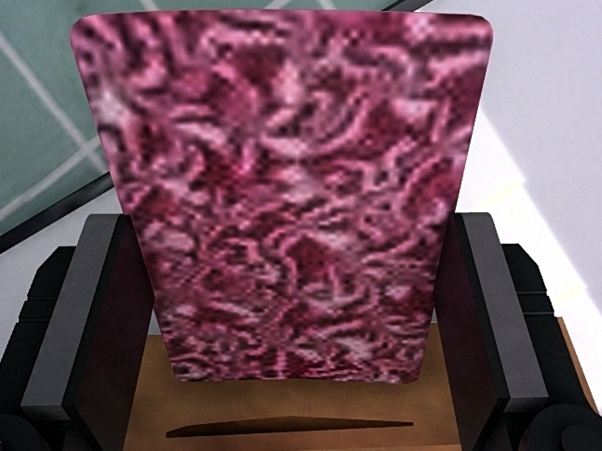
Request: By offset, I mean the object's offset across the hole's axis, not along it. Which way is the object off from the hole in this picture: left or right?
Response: right
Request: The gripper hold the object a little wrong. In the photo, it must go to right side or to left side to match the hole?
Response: Left side
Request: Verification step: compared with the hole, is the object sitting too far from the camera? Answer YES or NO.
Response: YES
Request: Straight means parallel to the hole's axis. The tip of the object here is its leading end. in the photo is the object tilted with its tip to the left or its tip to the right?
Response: left
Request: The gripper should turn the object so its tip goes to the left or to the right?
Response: So the tip goes to the right.
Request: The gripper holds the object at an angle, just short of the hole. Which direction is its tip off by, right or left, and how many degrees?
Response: Left, 4.2 degrees
